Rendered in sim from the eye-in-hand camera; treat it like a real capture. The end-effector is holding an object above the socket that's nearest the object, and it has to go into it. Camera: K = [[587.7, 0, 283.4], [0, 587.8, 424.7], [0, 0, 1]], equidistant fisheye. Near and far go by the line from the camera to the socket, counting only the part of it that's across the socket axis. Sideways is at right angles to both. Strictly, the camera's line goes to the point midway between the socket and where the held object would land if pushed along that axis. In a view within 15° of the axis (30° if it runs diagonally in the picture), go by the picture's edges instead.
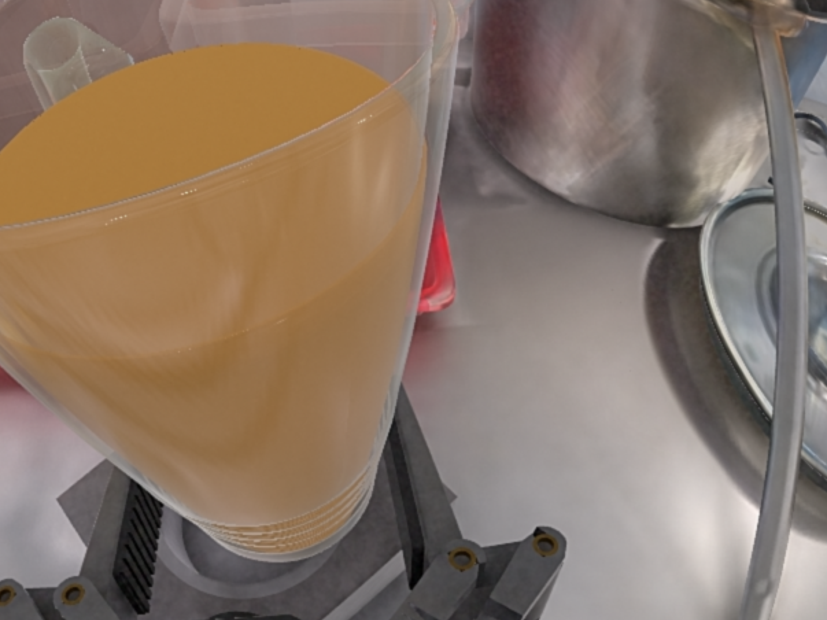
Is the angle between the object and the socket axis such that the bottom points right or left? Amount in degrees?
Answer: 0.7° left
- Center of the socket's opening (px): (244, 491)
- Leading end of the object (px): (281, 474)
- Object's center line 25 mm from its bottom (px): (270, 443)
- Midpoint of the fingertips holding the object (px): (268, 398)
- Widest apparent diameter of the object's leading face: 180 px
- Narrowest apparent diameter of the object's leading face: 165 px
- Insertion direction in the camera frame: [0.14, 0.45, 0.88]
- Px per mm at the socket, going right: 2.7
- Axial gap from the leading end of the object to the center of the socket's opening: 1.48 cm
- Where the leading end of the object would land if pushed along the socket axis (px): (286, 489)
